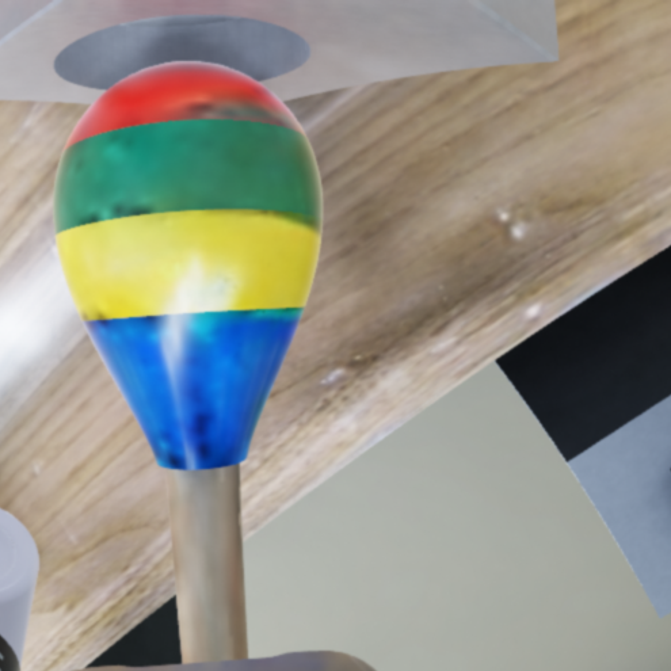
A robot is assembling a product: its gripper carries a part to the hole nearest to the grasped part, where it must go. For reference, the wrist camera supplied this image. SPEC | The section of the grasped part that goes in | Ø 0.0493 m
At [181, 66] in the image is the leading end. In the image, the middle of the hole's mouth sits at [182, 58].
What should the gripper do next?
It's lined up and straight, so slide it straight in.
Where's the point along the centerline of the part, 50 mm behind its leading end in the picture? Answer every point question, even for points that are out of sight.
[191, 287]
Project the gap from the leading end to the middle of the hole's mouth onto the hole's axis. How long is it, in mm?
1.9 mm
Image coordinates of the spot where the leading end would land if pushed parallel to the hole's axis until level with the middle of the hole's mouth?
[181, 58]
